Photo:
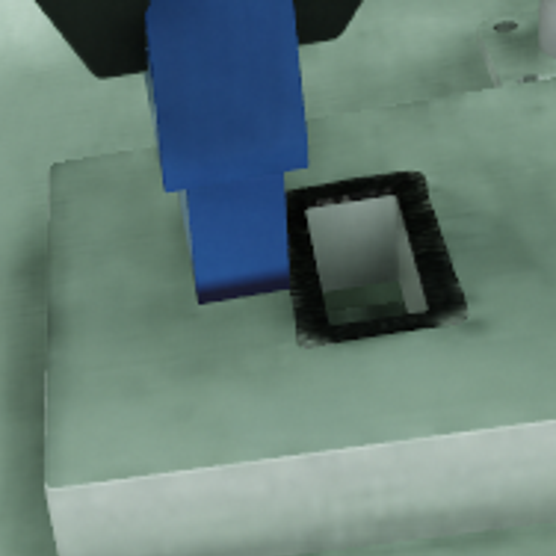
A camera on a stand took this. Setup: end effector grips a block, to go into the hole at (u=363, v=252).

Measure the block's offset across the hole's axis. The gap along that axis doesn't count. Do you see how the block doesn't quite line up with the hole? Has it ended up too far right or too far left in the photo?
It's ended up too far left.

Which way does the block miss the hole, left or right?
left

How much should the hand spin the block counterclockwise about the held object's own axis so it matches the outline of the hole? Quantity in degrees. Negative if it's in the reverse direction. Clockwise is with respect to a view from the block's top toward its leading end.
-3

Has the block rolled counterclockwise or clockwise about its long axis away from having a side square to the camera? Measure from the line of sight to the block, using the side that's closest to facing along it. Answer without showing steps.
counterclockwise

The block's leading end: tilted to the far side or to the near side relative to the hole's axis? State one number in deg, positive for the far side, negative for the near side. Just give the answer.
6

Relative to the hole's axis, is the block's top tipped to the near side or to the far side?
near side

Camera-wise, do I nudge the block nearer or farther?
farther
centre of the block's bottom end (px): (227, 220)
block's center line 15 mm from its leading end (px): (211, 26)
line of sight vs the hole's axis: 60 degrees
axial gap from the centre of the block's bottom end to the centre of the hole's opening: 9.3 mm
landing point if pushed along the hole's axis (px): (239, 331)
